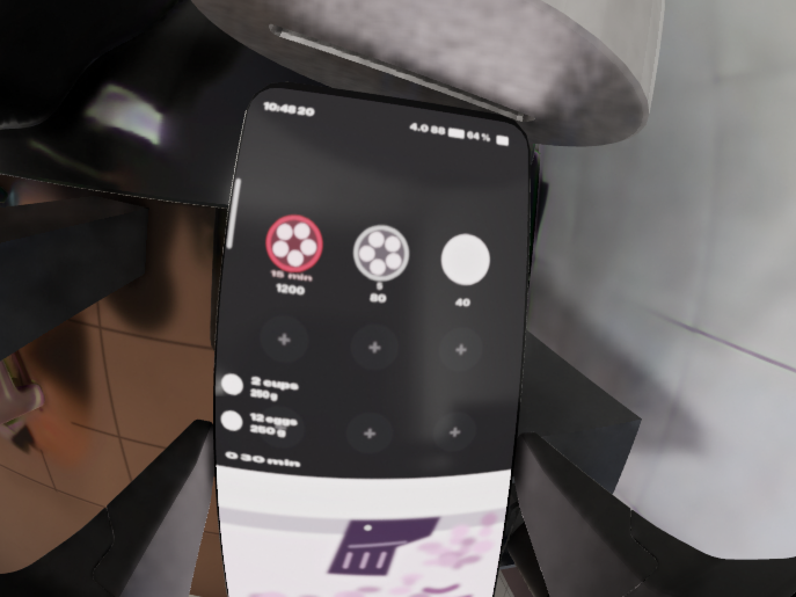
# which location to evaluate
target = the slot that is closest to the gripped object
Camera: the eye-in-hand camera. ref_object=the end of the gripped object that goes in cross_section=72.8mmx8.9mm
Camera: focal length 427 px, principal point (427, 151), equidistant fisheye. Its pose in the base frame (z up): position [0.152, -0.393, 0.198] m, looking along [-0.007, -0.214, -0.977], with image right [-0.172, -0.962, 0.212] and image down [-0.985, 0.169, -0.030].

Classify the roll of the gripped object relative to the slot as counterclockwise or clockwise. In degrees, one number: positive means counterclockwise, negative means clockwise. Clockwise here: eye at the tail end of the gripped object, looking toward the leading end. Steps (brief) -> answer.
Across its leading end, its midline runs from (270, 82) to (511, 119)
Matched to the slot, that would run from (270, 81) to (510, 120)
So it's rolled about 1° counterclockwise
Final answer: 1

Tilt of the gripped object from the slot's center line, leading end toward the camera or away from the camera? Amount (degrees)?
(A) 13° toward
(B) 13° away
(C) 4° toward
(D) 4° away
B

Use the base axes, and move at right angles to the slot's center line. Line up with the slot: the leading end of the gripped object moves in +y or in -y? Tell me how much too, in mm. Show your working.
Move right ≈ -0.1 mm, along [-0.46, -0.88, 0.09]
Move away from the camera ≈ -0.1 mm, along [-0.04, -0.08, -1.00]
y: -0.1 × -0.88 + -0.1 × -0.08 = 0.1 mm
Final answer: +y, 0.1 mm

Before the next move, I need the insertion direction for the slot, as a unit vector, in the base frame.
[0.88, -0.47, 0.00]

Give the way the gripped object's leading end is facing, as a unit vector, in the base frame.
[0.93, -0.29, -0.24]

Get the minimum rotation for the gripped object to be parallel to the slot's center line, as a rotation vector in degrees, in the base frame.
[-7, -12, -10]

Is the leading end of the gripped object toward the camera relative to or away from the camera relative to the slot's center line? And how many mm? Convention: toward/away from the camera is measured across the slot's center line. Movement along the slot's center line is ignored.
Away, 0.1 mm

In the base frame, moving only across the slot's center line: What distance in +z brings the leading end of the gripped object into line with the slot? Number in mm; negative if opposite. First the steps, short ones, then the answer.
Move right ≈ -0.1 mm, along [-0.46, -0.88, 0.09]
Move away from the camera ≈ -0.1 mm, along [-0.04, -0.08, -1.00]
z: -0.1 × 0.09 + -0.1 × -1.0 = 0.1 mm
Final answer: 0.1

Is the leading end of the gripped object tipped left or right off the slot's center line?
Left

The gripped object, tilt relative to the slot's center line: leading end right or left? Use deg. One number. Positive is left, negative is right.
11

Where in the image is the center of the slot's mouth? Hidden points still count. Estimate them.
(404, 74)

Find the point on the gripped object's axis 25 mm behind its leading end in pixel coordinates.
(386, 197)

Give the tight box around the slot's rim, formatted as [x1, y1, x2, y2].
[270, 24, 533, 120]

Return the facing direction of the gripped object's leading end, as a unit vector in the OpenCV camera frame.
[0.06, -0.95, 0.29]

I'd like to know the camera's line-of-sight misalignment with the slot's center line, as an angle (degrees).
76°

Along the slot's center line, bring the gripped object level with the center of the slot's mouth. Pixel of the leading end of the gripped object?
(404, 74)
